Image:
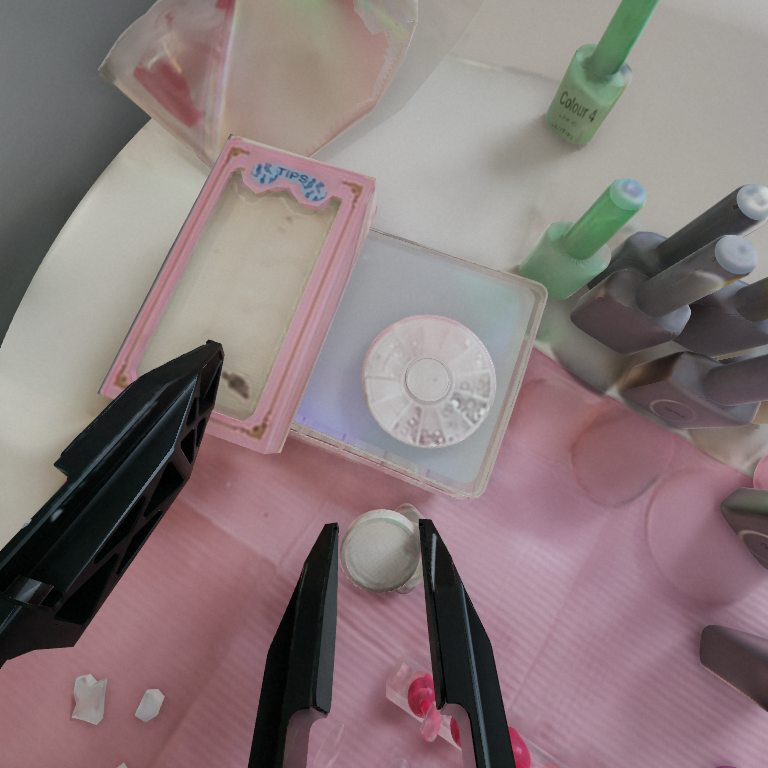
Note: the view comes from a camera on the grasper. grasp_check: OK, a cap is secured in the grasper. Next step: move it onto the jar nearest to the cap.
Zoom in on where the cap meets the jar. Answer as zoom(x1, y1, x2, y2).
zoom(270, 460, 450, 640)
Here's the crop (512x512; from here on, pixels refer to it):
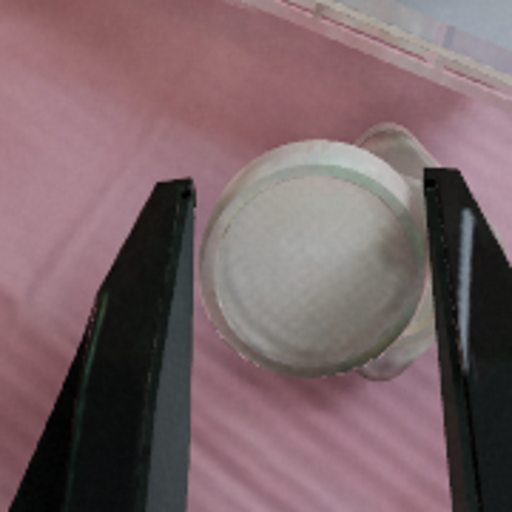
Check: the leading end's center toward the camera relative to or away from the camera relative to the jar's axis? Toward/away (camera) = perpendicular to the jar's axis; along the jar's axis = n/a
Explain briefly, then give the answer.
Leading end at (315, 247), jar at (386, 262)
Gap along the axis ≈ 17.9 mm
Pushed straight on, it lands at (316, 213)
Its miss has a component of 55.4 px toward the camera
Scale that way ≈ 6.8 px/mm
Offset = 55.4 / 6.8 = 8.1 mm
Answer: toward
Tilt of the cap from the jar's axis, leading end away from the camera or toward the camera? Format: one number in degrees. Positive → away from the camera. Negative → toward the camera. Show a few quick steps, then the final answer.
Leading end at (315, 247)
10 mm back along its center line: (313, 285)
If it were straight, that would be at (313, 270)
The difference has a component of 14.9 px away from the camera
At about 8.32 px/mm, that's 14.9 / 8.32 = 1.8 mm
Its back end leans asin(1.8 / 10) = 10° that way, so its leading end points toward the camera
Answer: -10
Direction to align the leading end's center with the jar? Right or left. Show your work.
Leading end at (315, 247), jar at (386, 262)
Gap along the axis ≈ 17.9 mm
Pushed straight on, it lands at (316, 213)
Its miss has a component of 65.8 px left
Scale that way ≈ 6.37 px/mm
Offset = 65.8 / 6.37 = 10.3 mm
Answer: right
